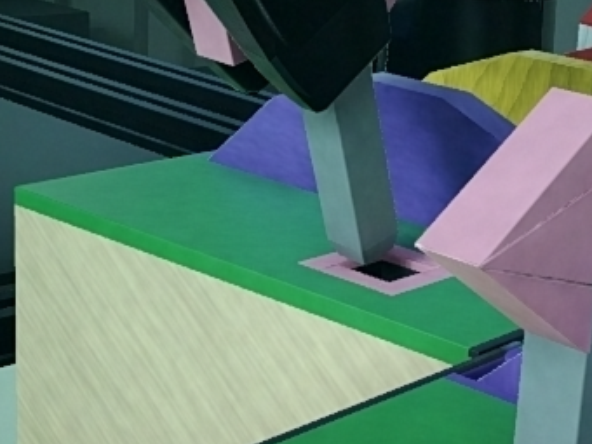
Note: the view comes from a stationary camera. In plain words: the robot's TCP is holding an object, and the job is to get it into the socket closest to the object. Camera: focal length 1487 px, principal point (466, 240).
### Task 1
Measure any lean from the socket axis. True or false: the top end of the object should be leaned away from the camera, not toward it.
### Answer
True
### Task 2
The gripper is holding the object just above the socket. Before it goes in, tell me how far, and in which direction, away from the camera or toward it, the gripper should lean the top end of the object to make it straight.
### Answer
14 degrees, away from the camera
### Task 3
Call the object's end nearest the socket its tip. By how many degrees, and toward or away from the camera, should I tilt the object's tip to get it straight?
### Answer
14 degrees, toward the camera.
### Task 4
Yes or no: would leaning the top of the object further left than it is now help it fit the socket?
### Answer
no
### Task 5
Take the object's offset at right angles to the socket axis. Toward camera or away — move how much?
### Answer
2.8 mm toward the camera.
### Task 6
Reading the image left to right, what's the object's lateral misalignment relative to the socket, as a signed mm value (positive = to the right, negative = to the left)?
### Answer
-3.9 mm
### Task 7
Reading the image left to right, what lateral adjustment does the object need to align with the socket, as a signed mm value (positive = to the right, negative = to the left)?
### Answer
+3.9 mm
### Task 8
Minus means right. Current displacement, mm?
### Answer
3.9 mm
